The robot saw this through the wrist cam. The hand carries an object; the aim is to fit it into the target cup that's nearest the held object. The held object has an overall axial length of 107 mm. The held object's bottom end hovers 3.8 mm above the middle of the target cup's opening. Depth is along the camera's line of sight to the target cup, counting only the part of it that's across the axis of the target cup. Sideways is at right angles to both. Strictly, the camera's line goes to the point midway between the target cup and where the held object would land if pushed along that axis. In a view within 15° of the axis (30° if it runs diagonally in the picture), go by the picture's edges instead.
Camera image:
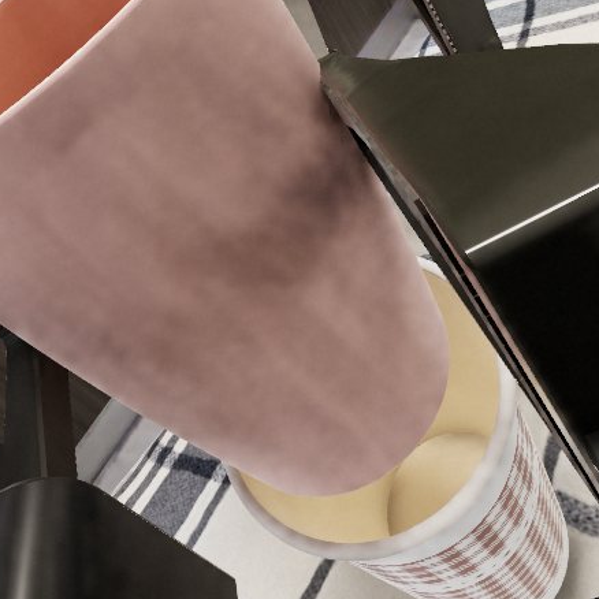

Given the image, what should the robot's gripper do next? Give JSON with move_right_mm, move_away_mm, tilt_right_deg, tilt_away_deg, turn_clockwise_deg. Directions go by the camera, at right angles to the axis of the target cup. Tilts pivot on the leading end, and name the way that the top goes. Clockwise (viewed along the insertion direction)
{"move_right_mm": 1.4, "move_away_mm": -2.8, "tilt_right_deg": 0, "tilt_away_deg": 0, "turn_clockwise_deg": 0}
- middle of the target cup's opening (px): (345, 377)
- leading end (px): (327, 365)
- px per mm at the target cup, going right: 4.2
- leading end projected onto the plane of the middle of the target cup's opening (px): (334, 373)
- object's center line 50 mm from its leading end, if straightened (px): (216, 239)
